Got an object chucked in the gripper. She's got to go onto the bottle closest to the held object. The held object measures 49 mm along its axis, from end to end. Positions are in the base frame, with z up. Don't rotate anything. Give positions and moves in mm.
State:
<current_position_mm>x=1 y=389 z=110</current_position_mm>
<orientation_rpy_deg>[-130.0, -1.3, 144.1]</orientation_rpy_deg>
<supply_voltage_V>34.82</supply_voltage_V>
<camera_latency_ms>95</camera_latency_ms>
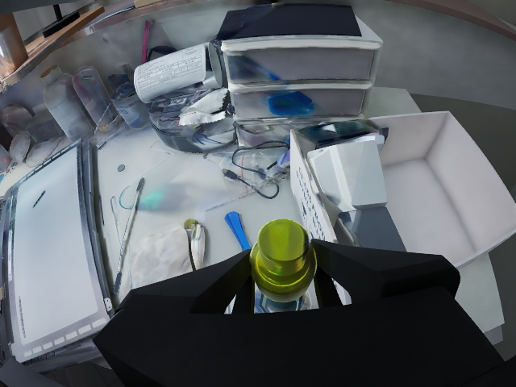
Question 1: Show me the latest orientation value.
[-130.0, -1.3, 144.1]
